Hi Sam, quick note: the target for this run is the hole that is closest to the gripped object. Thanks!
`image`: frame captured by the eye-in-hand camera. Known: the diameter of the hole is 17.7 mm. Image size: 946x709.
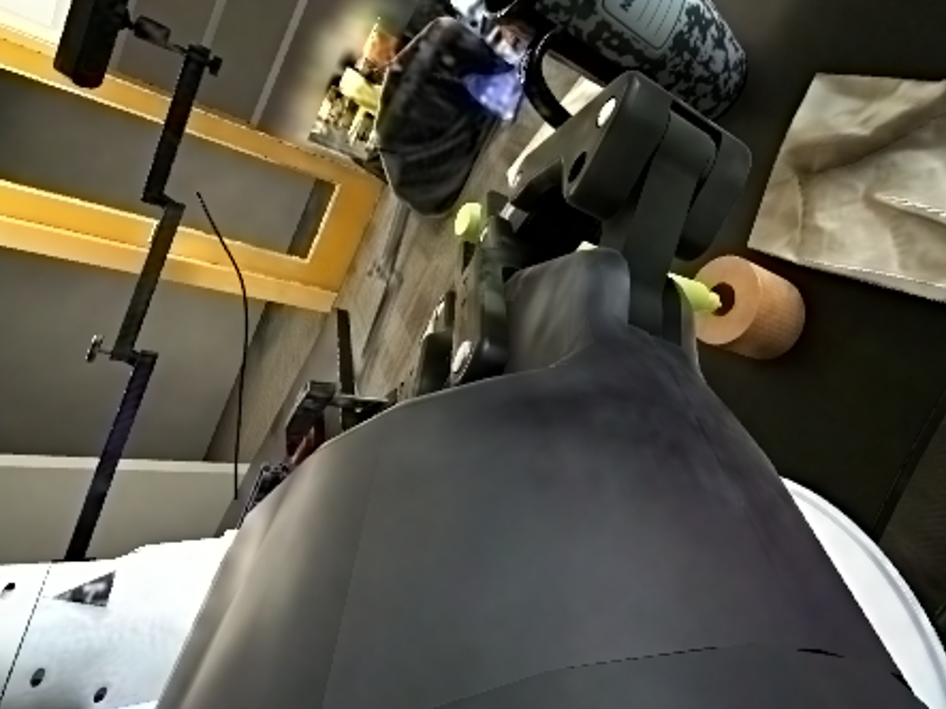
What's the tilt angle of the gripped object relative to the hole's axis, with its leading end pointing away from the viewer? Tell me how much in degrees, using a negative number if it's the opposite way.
1

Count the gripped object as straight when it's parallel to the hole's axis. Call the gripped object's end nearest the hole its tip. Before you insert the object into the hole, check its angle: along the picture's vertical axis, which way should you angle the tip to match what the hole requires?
Down

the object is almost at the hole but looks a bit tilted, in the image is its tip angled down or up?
its tip is angled up.

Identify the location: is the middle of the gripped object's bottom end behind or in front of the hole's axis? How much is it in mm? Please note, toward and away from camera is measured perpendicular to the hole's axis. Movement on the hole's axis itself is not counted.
In front, 3 mm

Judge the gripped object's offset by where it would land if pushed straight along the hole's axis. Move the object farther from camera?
Yes
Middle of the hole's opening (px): [720, 299]
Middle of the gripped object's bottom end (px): [720, 305]
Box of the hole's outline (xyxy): [706, 282, 735, 316]
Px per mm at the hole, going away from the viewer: 1.6
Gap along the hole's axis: 2 mm
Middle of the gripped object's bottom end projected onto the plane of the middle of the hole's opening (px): [722, 306]
